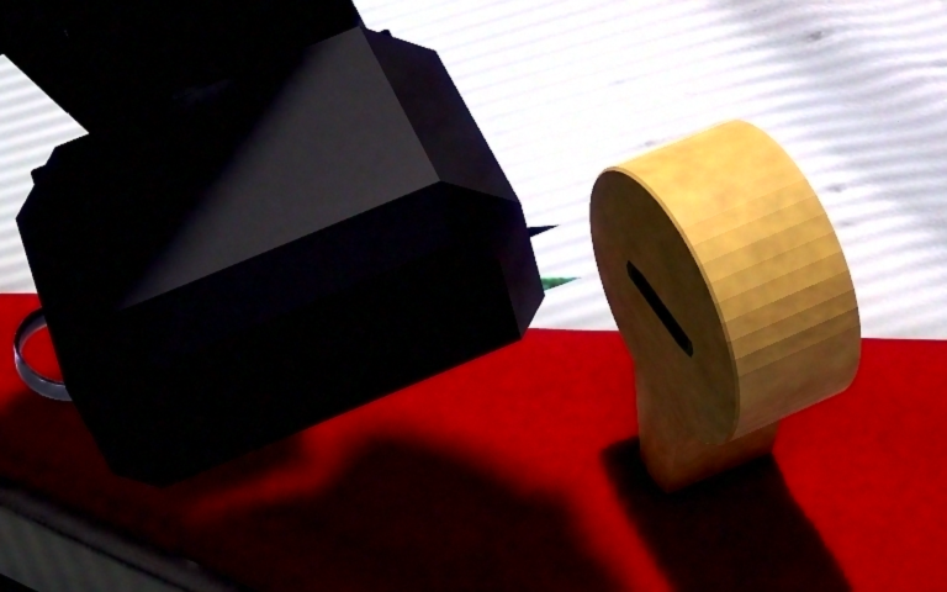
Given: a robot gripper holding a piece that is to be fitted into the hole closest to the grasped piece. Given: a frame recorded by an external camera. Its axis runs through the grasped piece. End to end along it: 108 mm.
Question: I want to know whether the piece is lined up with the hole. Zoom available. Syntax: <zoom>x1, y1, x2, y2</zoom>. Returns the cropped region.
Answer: <zoom>420, 90, 760, 430</zoom>
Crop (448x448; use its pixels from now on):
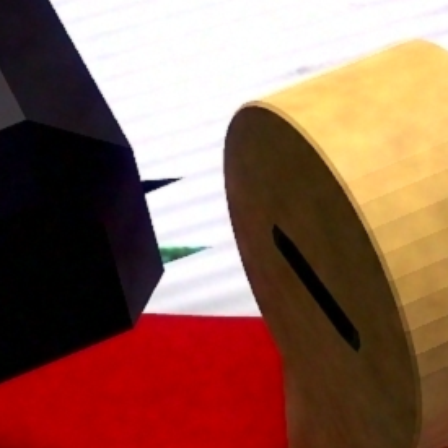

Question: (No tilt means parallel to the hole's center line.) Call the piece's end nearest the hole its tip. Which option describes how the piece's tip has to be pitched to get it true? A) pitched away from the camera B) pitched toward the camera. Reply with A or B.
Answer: B

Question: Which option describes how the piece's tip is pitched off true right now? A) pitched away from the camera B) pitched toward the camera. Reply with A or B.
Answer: A
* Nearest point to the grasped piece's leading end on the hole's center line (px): [264, 308]

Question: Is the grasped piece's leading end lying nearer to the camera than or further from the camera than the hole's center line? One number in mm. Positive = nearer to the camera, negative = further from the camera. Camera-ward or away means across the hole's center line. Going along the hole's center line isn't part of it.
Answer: -9.5

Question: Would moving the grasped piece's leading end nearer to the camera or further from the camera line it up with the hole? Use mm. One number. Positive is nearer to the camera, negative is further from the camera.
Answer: 9.5

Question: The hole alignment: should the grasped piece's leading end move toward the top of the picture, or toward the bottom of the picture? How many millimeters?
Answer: 16.5 mm down

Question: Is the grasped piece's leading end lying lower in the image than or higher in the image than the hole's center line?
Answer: Higher
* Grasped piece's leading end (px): [201, 210]
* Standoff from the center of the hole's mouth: 8.4 mm
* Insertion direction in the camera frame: [0.90, -0.36, 0.26]
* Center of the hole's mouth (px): [315, 287]
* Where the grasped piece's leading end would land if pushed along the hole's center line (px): [252, 190]
